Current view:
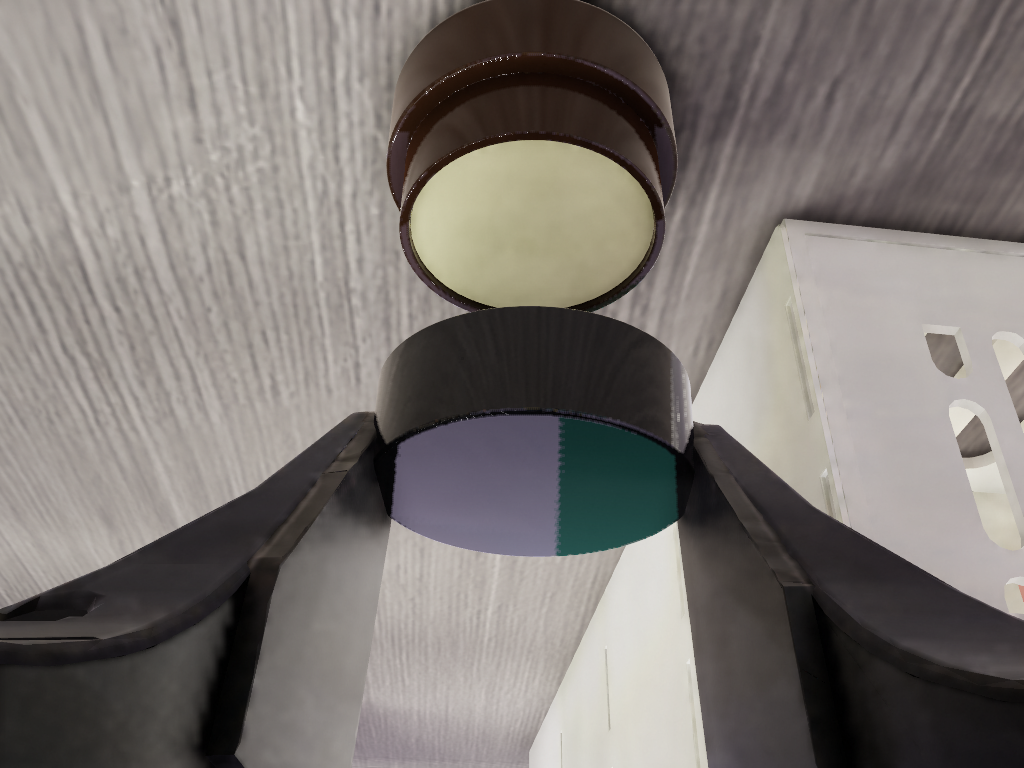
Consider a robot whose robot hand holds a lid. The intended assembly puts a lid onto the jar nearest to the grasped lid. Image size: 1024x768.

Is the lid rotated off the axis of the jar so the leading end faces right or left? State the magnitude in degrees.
1° right
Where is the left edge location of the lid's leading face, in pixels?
(379, 394)
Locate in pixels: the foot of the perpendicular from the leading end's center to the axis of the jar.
(532, 353)
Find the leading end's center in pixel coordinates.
(533, 397)
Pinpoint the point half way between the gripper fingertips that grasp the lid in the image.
(533, 411)
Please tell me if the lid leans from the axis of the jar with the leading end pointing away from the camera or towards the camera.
Towards
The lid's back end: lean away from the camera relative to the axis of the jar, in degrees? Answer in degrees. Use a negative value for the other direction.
5
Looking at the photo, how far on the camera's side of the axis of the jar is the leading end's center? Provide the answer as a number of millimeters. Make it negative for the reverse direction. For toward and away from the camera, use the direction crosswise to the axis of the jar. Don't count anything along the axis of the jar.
-10.3
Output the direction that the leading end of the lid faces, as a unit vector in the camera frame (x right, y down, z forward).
[0.03, -0.85, 0.53]
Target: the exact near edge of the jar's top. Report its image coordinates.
(531, 130)
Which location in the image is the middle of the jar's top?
(532, 238)
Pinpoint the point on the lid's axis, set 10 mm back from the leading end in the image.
(532, 458)
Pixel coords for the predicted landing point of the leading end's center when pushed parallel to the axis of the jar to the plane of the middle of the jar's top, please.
(532, 284)
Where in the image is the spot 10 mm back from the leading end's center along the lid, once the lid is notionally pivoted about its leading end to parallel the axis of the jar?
(534, 455)
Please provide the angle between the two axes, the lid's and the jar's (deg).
5
